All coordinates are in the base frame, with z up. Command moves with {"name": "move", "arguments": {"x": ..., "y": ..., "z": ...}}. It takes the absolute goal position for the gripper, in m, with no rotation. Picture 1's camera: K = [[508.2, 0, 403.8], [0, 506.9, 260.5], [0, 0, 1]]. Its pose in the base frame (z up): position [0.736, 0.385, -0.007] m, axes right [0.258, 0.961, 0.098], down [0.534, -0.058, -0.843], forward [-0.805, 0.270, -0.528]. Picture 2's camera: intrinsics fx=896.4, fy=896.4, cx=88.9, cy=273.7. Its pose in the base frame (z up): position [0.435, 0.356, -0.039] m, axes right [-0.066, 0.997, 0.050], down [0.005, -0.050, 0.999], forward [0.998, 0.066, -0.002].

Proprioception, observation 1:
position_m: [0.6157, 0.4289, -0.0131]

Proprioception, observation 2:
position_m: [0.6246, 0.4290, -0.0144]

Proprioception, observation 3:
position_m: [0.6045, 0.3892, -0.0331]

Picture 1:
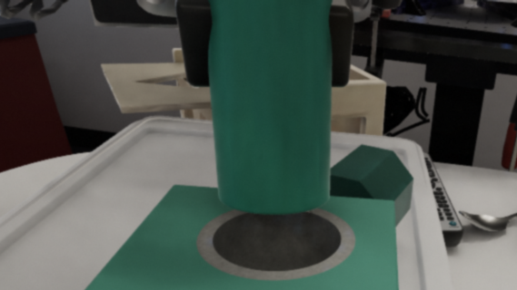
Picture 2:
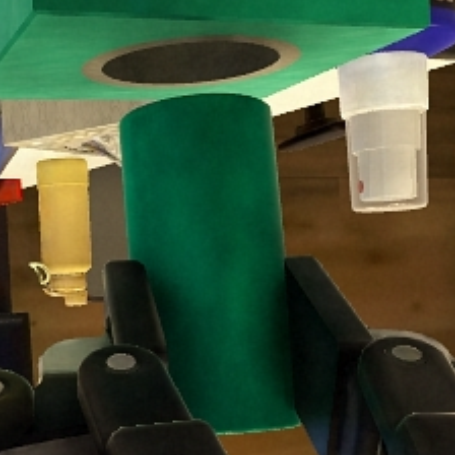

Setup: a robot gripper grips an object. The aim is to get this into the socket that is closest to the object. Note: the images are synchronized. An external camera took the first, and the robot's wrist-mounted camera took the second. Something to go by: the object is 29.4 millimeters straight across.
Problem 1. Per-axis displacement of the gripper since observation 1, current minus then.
[-0.0112, -0.0397, -0.0200]

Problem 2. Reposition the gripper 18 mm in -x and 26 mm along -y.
{"name": "move", "arguments": {"x": 0.5865, "y": 0.3632, "z": -0.0331}}
